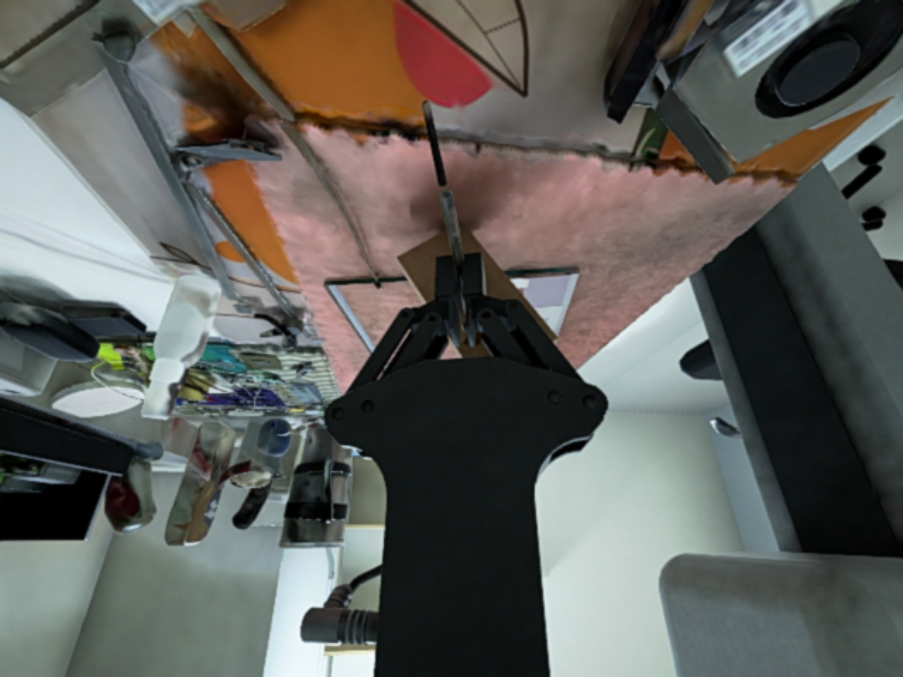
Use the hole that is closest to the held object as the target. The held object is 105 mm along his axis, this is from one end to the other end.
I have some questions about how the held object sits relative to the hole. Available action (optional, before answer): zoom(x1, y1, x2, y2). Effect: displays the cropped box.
zoom(430, 240, 580, 390)
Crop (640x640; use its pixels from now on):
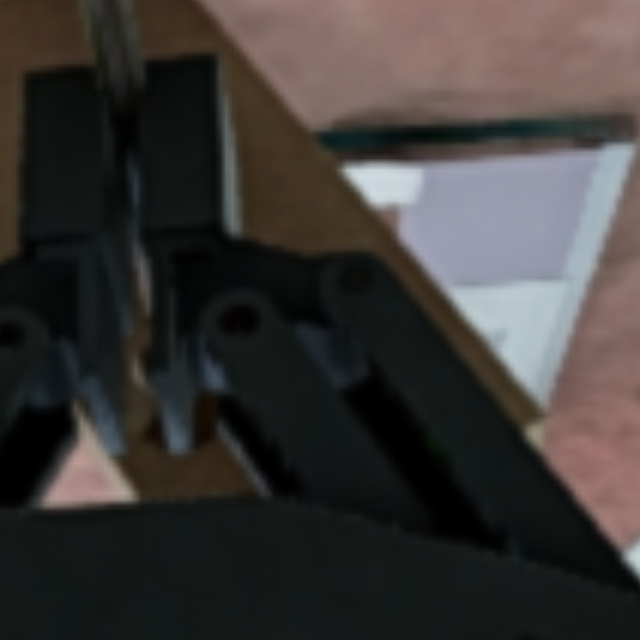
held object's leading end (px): (176, 371)
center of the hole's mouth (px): (180, 404)
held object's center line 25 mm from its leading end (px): (146, 229)
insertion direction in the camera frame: [0.14, 0.44, 0.89]
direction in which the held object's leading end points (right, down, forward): [0.16, 0.57, 0.80]
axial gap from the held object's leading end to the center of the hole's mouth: 1.37 cm
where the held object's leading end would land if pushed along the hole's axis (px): (186, 422)
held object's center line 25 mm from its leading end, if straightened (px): (153, 259)
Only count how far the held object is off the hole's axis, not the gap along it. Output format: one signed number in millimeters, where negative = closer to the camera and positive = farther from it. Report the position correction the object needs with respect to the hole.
2.6
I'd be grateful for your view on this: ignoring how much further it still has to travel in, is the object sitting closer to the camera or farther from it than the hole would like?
closer
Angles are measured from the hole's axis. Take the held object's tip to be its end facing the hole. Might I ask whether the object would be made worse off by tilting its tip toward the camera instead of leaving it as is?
Yes
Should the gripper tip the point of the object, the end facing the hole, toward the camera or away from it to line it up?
Away from it
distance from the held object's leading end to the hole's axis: 0.26 cm
